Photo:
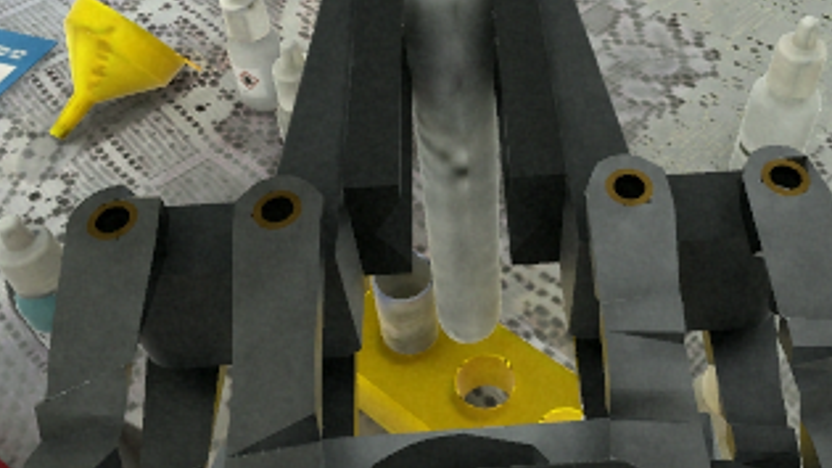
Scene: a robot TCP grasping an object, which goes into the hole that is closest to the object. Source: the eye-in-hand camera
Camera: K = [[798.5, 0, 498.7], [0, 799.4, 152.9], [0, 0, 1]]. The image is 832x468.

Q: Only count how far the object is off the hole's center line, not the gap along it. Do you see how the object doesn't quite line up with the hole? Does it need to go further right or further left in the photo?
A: It needs to go further right.

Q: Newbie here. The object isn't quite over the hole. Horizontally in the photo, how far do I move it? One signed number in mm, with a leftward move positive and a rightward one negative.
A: -3.3 mm

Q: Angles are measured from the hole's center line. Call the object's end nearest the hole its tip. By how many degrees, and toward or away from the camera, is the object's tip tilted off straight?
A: 7 degrees, toward the camera.
